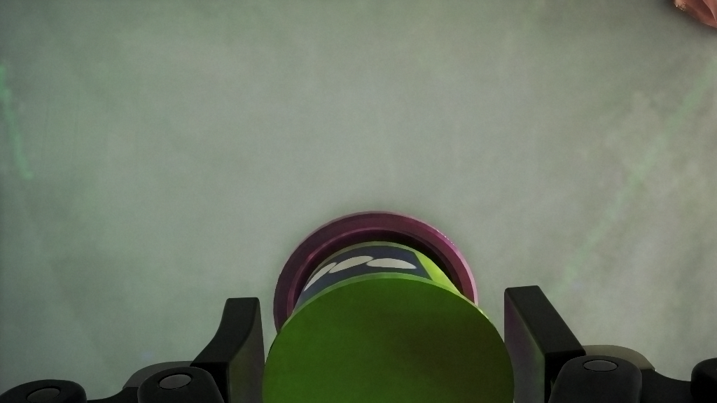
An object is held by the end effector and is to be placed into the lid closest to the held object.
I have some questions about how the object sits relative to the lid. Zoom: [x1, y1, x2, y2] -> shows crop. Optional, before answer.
[240, 63, 580, 403]
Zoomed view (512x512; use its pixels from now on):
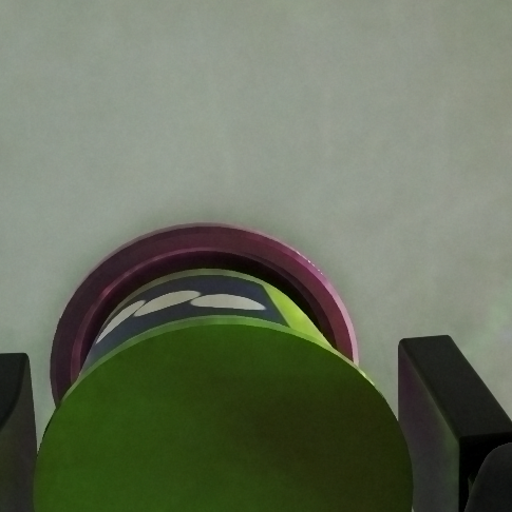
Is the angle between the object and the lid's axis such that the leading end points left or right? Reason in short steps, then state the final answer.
Leading end at [205, 371]
30 mm back along its center line: [207, 446]
If it were straight, that would be at [212, 433]
The difference has a component of 6.4 px left
At about 7.24 px/mm, that's 6.4 / 7.24 = 0.9 mm
Its back end leans asin(0.9 / 30) = 2° that way, so its leading end points right
=> Right
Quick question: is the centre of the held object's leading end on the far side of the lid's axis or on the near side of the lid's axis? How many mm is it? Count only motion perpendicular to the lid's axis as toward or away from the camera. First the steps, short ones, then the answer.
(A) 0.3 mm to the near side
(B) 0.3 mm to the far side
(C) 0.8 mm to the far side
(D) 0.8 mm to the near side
Leading end at [205, 371], lid at [204, 371]
Gap along the axis ≈ 2.8 mm
Pushed straight in, it lands at [205, 366]
Its miss has a component of 4.4 px to the near side
Scale that way ≈ 5.86 px/mm
Offset = 4.4 / 5.86 = 0.8 mm
=> D
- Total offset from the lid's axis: 0.8 mm
